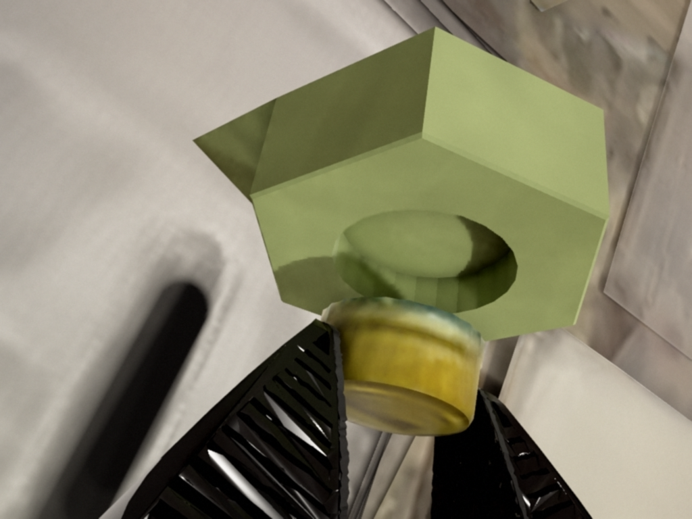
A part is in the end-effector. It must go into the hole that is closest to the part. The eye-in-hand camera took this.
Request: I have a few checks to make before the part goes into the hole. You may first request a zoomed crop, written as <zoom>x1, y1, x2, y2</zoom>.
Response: <zoom>190, 110, 560, 480</zoom>
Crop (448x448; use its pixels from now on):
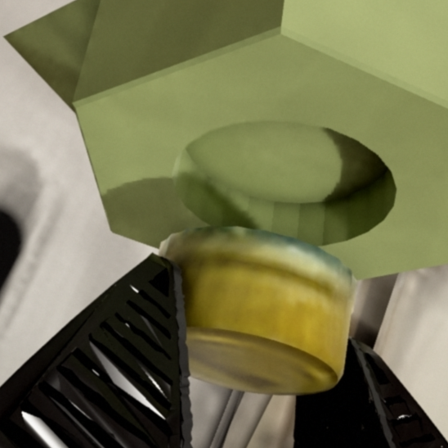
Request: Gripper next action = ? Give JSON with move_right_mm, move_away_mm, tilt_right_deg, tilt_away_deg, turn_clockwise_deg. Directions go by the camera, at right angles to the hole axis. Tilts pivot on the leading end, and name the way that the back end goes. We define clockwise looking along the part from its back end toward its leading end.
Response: {"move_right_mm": 2.4, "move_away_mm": -3.9, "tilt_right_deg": 4, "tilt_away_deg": -7, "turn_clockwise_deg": 0}
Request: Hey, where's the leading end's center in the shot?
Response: [256, 271]
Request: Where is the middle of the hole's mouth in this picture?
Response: [282, 189]
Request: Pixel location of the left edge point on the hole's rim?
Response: [171, 177]
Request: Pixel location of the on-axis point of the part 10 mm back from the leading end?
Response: [243, 338]
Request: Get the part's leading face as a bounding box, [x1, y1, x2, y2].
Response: [157, 225, 357, 310]
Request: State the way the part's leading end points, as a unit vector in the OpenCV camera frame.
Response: [0.20, -0.87, 0.45]
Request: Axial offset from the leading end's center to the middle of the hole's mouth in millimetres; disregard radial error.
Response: 11.7 mm
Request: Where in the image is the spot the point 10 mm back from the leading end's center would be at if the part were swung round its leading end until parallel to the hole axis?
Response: [248, 336]
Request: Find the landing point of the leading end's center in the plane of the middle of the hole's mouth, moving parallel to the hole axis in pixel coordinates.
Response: [264, 202]
